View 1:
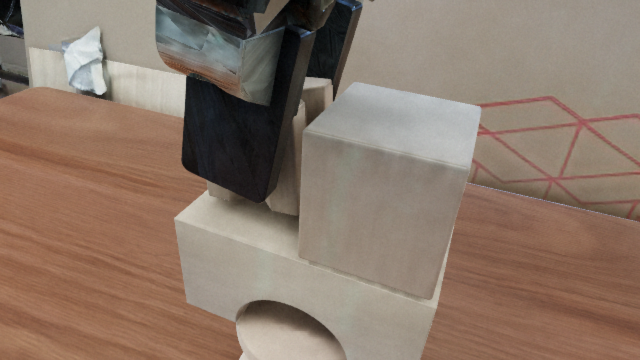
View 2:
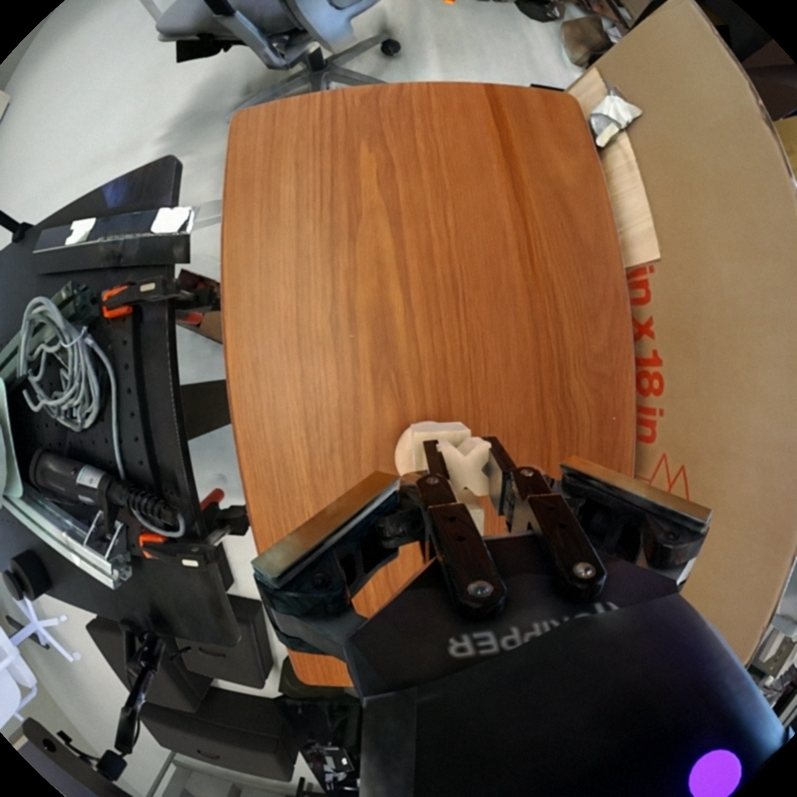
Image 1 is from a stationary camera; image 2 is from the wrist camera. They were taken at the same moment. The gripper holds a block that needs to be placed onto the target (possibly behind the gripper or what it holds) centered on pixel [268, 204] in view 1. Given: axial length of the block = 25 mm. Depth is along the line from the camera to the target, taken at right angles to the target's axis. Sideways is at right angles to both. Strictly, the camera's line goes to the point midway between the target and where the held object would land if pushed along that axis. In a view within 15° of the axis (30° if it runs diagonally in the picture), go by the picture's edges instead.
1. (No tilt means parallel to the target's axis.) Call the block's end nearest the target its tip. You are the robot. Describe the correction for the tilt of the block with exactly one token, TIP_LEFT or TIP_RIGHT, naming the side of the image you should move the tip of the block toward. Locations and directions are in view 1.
TIP_LEFT

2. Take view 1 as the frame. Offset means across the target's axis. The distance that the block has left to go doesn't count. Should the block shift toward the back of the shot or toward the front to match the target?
Toward the front

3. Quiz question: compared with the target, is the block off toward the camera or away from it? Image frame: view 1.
Away from it

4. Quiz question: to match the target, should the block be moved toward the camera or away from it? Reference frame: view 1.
Toward it

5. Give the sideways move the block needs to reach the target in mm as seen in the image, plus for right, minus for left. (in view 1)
-1.4 mm

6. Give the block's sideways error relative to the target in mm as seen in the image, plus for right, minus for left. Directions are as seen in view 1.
+1.4 mm

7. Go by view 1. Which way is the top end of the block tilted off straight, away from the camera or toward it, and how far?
Away from the camera, 3 degrees

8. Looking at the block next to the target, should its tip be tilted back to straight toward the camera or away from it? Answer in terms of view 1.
Its tip should be tilted back away from the camera.
